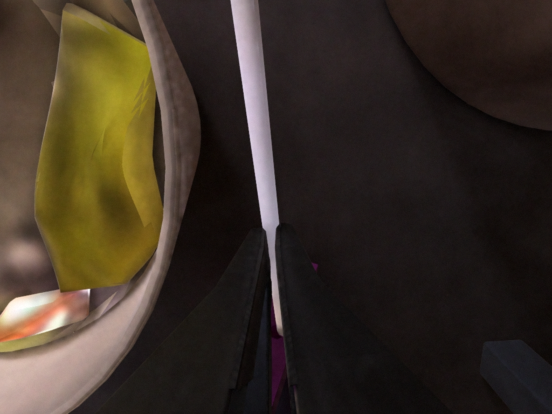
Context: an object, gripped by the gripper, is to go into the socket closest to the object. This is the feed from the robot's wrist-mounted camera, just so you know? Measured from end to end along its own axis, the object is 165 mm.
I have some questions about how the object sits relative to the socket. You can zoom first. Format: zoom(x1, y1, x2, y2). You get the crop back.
zoom(220, 270, 320, 370)
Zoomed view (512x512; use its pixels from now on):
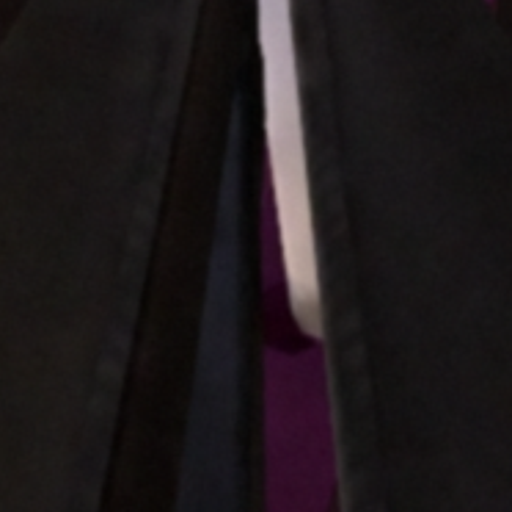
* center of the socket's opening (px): (290, 316)
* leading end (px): (323, 312)
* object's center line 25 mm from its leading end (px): (309, 194)
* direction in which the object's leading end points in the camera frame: [0.06, 0.69, 0.72]

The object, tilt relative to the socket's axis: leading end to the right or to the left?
right

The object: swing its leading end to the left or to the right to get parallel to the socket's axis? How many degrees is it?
3 degrees left

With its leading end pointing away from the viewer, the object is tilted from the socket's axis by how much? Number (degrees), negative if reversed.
-1

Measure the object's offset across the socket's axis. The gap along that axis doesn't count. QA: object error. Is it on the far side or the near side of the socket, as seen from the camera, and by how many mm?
Near side, 1.2 mm

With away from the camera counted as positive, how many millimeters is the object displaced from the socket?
-1.2 mm
